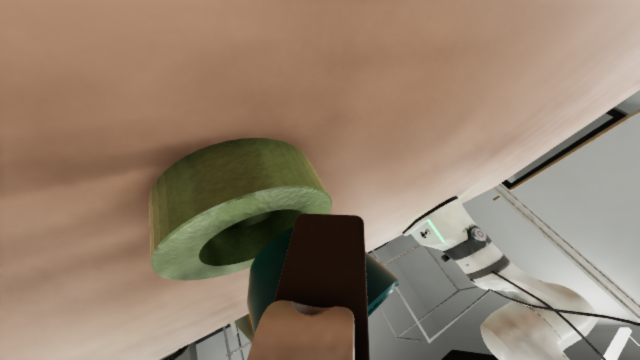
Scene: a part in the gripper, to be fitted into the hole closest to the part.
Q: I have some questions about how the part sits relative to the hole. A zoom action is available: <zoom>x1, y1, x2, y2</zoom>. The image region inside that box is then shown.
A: <zoom>100, 40, 400, 340</zoom>
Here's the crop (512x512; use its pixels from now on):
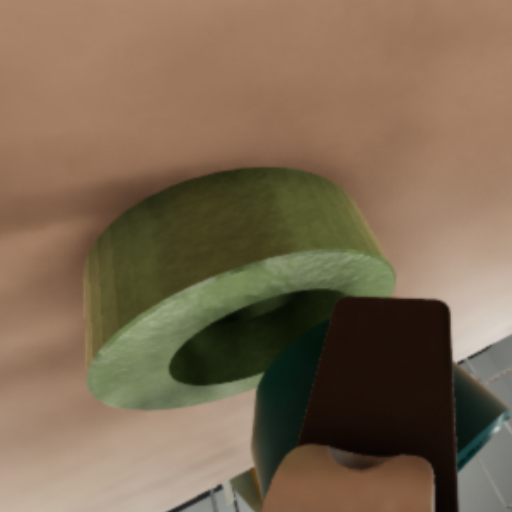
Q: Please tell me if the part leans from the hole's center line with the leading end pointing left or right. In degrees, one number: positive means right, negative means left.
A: -10
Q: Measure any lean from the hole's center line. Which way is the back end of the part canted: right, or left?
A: It's canted right.
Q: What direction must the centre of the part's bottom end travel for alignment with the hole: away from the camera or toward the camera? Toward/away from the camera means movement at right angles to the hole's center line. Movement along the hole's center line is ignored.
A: Away
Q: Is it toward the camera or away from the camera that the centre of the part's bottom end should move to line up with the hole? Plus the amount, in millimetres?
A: Away, 5.7 mm
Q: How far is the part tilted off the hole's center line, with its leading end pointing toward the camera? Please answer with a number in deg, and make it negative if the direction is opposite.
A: -10
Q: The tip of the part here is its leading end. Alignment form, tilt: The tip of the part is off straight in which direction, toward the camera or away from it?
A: The tip is off straight by 10° away from the camera.
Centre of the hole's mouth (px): (271, 340)
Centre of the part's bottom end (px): (324, 361)
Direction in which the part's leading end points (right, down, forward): [-0.59, -0.58, 0.56]
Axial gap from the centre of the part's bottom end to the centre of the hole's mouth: 15.5 mm
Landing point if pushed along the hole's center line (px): (307, 318)
